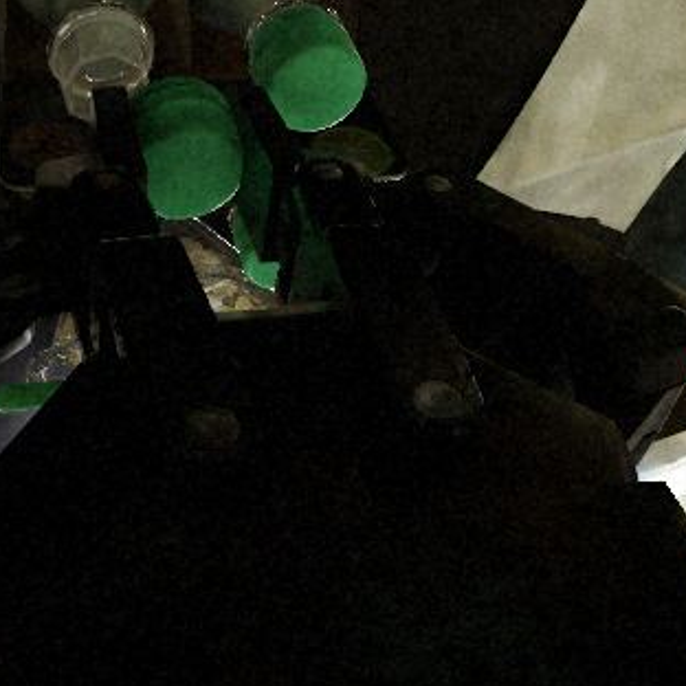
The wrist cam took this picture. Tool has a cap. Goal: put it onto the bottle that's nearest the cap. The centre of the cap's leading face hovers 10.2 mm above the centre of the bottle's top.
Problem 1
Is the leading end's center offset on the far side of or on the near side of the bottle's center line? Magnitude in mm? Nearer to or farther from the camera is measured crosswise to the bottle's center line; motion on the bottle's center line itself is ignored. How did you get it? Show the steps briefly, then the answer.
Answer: Leading end at (173, 123), bottle at (106, 90)
Gap along the axis ≈ 10.2 mm
Pushed straight on, it lands at (167, 96)
Its miss has a component of 18.3 px to the far side
Scale that way ≈ 3.58 px/mm
Offset = 18.3 / 3.58 = 5.1 mm
Answer: 5.1 mm to the far side
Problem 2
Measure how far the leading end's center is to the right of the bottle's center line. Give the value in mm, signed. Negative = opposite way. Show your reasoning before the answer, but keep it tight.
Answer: Leading end at (173, 123), bottle at (106, 90)
Gap along the axis ≈ 10.2 mm
Pushed straight on, it lands at (167, 96)
Its miss has a component of 58.3 px right
Scale that way ≈ 4.38 px/mm
Offset = 58.3 / 4.38 = 13.3 mm
Answer: 13.3
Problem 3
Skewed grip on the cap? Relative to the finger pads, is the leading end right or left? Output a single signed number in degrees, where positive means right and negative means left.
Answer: 0
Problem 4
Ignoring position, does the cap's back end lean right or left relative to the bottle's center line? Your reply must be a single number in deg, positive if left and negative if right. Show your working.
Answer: Leading end at (173, 123)
10 mm back along its center line: (180, 151)
If it were straight, that would be at (180, 151)
The difference has a component of 0.1 px right
At about 4.76 px/mm, that's 0.1 / 4.76 = 0.0 mm
Its back end leans asin(0.0 / 10) = 0° that way
Answer: 0
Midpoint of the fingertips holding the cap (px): (174, 126)
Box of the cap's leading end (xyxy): [117, 75, 229, 167]
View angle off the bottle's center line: 35°
